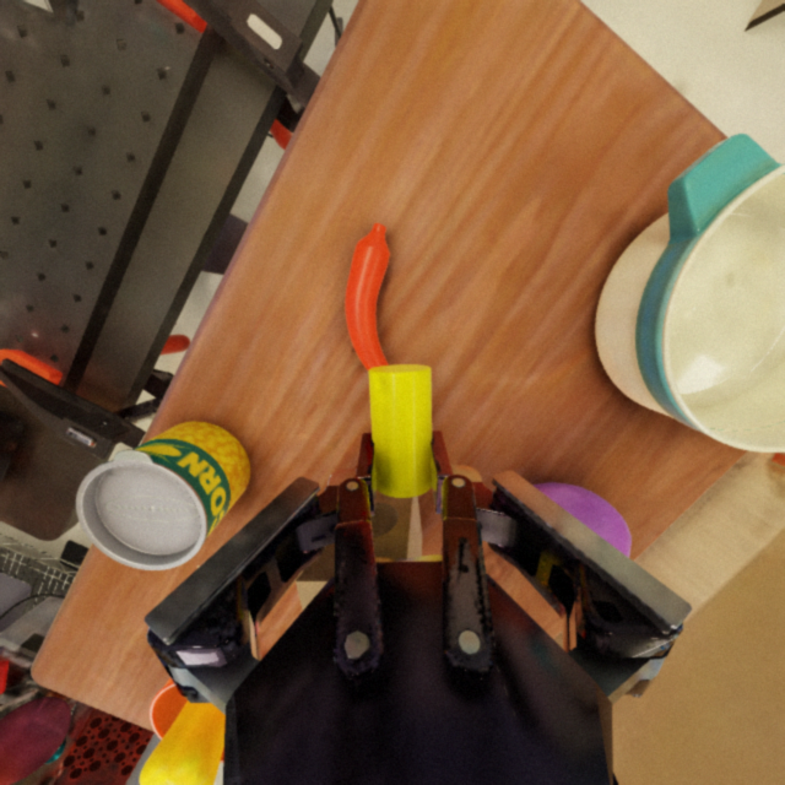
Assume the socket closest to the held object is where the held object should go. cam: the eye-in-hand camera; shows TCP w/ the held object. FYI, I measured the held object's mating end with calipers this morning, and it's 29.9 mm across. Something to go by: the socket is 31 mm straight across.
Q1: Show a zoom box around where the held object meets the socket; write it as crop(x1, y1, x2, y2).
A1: crop(210, 290, 510, 590)
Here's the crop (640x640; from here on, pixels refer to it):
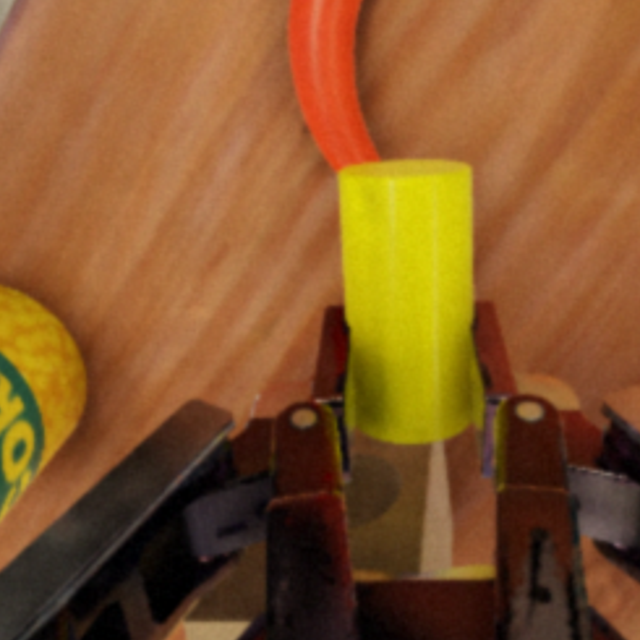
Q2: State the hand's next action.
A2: Swing the held object's rear end 5.0° to the left and 3.1° nearer to the camera, pivoting on its leading end. Shift the held object 20 mm to the left and 6 mm further from the camera. Then push it straight in.
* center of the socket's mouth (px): [341, 489]
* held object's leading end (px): [412, 412]
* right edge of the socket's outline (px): [401, 479]
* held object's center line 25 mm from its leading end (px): [409, 314]
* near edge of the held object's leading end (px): [421, 444]
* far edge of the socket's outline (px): [339, 454]
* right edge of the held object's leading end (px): [473, 408]
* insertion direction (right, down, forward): [0.12, 0.96, 0.26]
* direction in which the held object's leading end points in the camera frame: [0.04, 0.98, 0.20]
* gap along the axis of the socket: 22 mm
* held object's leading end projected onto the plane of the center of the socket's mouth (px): [422, 490]
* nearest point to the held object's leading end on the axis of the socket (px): [329, 413]
